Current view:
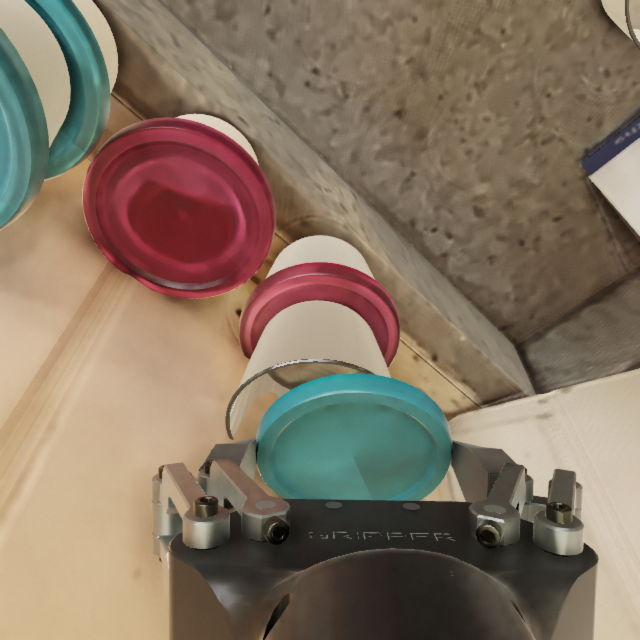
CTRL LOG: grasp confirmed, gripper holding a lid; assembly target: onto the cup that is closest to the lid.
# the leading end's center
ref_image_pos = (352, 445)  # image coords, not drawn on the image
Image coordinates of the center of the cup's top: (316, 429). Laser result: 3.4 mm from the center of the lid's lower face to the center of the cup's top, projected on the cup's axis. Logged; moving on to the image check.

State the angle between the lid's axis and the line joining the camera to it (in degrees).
50°
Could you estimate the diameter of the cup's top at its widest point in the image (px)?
183 px
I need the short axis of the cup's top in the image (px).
124 px
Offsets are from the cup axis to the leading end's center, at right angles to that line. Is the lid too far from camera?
Yes
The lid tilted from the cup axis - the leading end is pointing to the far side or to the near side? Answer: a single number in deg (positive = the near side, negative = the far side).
-1
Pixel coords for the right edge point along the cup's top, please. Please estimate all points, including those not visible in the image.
(408, 427)
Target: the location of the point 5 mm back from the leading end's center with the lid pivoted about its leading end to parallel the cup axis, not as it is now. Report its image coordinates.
(353, 454)
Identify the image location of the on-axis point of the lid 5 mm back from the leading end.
(353, 454)
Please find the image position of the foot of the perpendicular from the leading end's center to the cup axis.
(316, 435)
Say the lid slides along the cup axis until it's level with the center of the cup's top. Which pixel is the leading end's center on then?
(352, 438)
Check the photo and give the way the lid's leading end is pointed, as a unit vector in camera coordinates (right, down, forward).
[0.01, -0.59, 0.81]
